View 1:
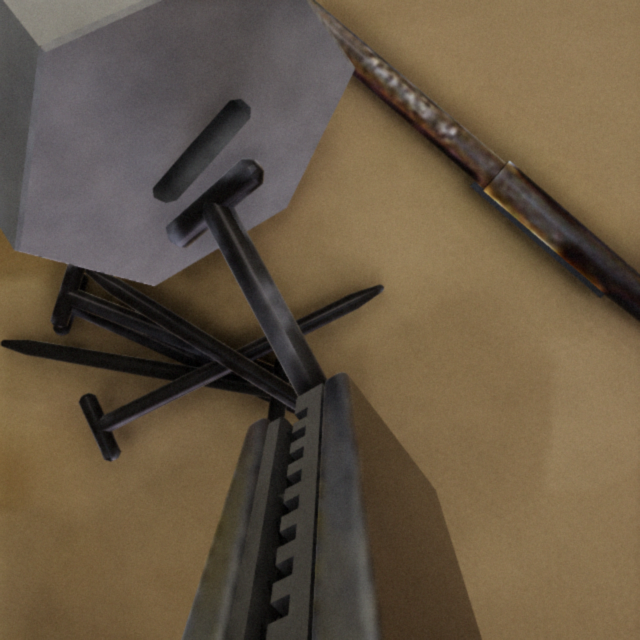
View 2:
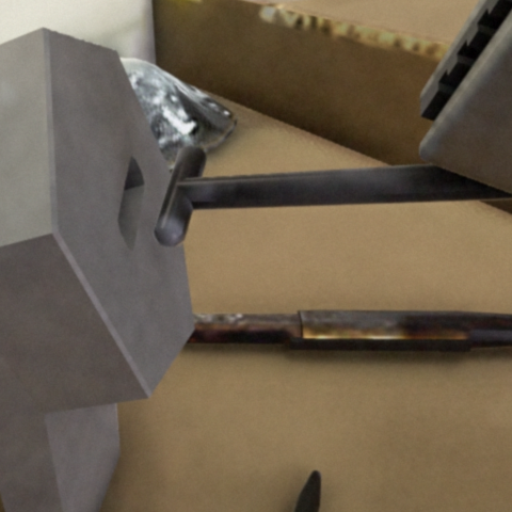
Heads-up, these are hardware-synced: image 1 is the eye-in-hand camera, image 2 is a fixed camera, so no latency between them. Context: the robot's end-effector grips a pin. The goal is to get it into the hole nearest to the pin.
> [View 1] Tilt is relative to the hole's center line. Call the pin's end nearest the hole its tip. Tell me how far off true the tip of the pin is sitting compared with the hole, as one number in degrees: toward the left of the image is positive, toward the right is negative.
-11°

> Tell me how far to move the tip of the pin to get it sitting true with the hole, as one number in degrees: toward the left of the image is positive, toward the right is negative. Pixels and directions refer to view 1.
11°

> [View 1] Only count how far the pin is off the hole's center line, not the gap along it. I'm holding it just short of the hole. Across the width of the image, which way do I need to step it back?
To the right.

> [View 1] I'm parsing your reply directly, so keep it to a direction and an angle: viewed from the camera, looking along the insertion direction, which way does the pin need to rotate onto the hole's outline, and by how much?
clockwise 9°

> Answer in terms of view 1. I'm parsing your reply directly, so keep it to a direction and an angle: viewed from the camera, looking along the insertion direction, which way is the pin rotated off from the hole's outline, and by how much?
counterclockwise 9°

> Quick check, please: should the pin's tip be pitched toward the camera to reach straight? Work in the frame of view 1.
No

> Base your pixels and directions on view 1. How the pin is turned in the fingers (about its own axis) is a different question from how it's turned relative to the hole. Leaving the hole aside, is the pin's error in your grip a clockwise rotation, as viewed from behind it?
No

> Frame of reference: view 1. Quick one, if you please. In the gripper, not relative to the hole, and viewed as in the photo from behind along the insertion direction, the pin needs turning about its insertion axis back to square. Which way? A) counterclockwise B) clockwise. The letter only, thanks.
B

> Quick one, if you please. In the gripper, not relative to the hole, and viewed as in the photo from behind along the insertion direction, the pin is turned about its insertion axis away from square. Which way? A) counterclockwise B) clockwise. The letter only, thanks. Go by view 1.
A
